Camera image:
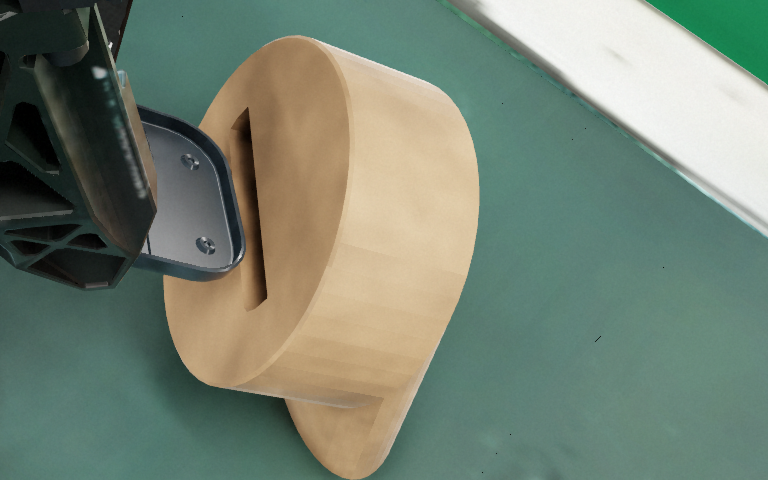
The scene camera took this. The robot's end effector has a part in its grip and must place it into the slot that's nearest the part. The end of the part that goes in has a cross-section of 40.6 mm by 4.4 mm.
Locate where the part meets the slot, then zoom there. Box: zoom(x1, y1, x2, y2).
zoom(50, 0, 480, 430)
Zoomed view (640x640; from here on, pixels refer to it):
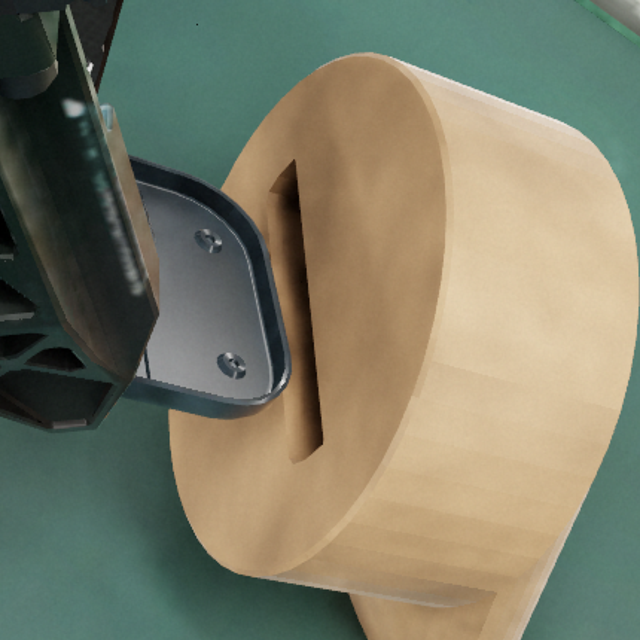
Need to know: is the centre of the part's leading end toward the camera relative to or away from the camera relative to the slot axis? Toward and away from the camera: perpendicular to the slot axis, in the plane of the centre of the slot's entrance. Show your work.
Leading end at (272, 311), slot at (292, 309)
Gap along the axis ≈ 2.1 mm
Pushed straight in, it lands at (286, 315)
Its miss has a component of 4.7 px away from the camera
Scale that way ≈ 3.59 px/mm
Offset = 4.7 / 3.59 = 1.3 mm
Answer: away
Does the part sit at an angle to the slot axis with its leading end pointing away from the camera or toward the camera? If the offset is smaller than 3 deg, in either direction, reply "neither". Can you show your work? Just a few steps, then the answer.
If it were straight, the part would be seen about 63° from end-on
It's seen about 63° from end-on
Its rear end leans 63 - 63 = 0°
Answer: neither
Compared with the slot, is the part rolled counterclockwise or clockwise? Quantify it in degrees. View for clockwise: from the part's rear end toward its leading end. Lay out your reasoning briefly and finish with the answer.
Across its leading end, its midline runs from (264, 322) to (280, 301)
Matched to the slot, that would run from (263, 319) to (280, 303)
So it's rolled about 10° counterclockwise
Answer: counterclockwise, 10 deg
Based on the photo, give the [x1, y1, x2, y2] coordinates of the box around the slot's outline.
[267, 167, 322, 460]
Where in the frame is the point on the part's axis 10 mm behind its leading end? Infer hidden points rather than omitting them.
(203, 292)
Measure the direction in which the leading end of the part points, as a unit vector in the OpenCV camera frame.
[0.80, 0.23, 0.56]
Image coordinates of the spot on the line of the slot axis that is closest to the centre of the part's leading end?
(278, 305)
